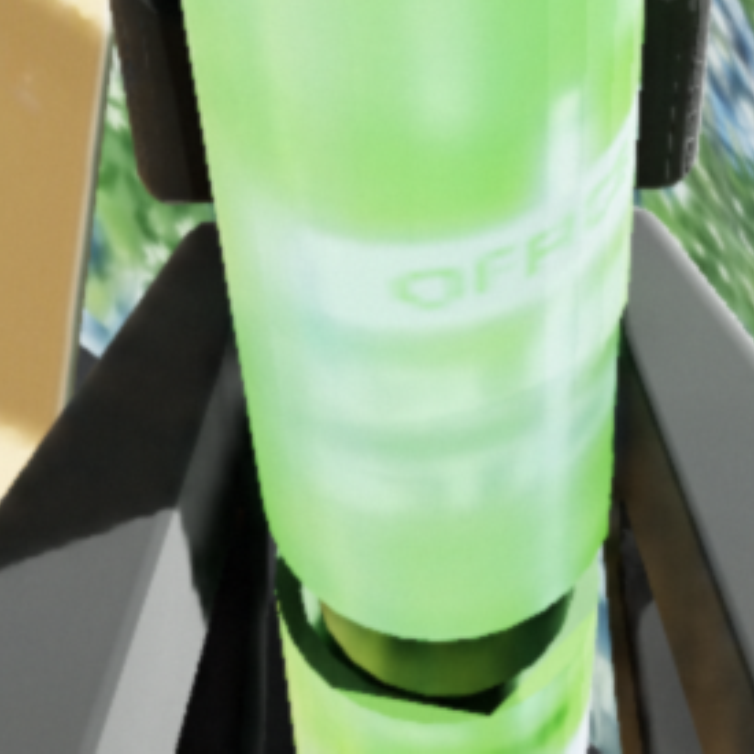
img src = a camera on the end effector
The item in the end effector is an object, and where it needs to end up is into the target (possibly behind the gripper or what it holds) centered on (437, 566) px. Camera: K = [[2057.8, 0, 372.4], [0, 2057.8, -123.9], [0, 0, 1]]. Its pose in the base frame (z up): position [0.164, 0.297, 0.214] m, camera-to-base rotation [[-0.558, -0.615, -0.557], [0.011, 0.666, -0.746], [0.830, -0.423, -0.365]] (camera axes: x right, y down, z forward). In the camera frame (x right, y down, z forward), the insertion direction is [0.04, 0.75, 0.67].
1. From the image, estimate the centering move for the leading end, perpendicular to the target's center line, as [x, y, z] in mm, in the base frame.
[0.2, -1.8, -0.3]
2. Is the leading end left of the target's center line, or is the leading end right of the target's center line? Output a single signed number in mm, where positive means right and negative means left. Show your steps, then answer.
Leading end at (444, 570), target at (437, 566)
Gap along the axis ≈ 2.8 mm
Pushed straight in, it lands at (445, 595)
Its miss has a component of 7.2 px right
Scale that way ≈ 17.25 px/mm
Offset = 7.2 / 17.25 = 0.4 mm
=> 0.4
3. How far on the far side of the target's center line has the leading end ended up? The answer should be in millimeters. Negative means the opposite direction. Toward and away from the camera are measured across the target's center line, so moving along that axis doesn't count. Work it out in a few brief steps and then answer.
Leading end at (444, 570), target at (437, 566)
Gap along the axis ≈ 2.8 mm
Pushed straight in, it lands at (445, 595)
Its miss has a component of 28.7 px toward the camera
Scale that way ≈ 15.89 px/mm
Offset = 28.7 / 15.89 = 1.8 mm
=> -1.8
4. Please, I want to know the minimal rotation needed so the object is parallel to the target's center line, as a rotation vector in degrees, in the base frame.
[1, -1, -1]
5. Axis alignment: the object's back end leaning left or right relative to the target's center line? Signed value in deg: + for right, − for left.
-1
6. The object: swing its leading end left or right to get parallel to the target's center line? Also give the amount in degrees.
Left, 1 deg
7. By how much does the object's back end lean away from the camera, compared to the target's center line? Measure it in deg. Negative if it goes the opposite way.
-1
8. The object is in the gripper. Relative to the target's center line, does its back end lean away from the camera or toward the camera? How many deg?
Toward, 1 deg
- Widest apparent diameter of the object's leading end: 260 px
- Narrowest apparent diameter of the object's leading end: 239 px
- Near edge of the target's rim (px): (440, 700)
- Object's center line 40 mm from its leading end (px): (420, 107)
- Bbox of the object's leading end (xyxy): [316, 455, 575, 695]
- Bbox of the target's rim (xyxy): [300, 448, 573, 697]
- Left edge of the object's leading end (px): (314, 573)
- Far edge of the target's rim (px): (434, 445)
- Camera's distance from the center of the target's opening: 12.7 cm
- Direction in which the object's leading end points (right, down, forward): [0.05, 0.73, 0.68]
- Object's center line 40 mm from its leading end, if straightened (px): (433, 94)
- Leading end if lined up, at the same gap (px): (436, 541)
